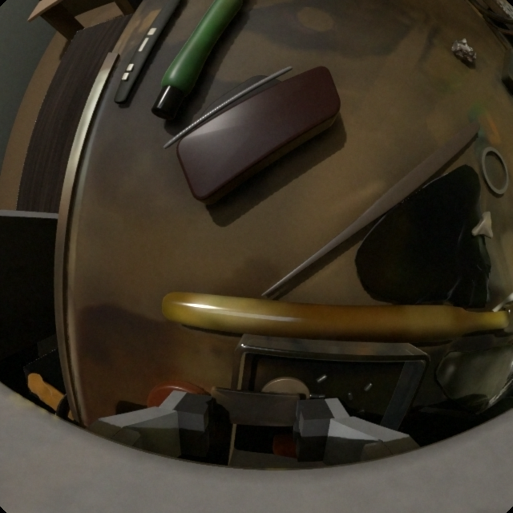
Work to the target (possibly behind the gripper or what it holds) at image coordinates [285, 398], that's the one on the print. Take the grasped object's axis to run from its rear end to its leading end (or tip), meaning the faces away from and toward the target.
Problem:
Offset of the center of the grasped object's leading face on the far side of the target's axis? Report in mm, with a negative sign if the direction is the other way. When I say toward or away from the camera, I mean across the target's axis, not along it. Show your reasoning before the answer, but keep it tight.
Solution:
Leading end at (255, 406), target at (285, 398)
Gap along the axis ≈ 9.6 mm
Pushed straight on, it lands at (256, 391)
Its miss has a component of 7.3 px nearer to the camera
Scale that way ≈ 1.93 px/mm
Offset = 7.3 / 1.93 = 3.8 mm
Answer: -3.8
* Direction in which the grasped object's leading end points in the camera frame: [0.03, -0.07, 1.00]
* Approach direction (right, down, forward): [0.06, -0.08, 1.00]
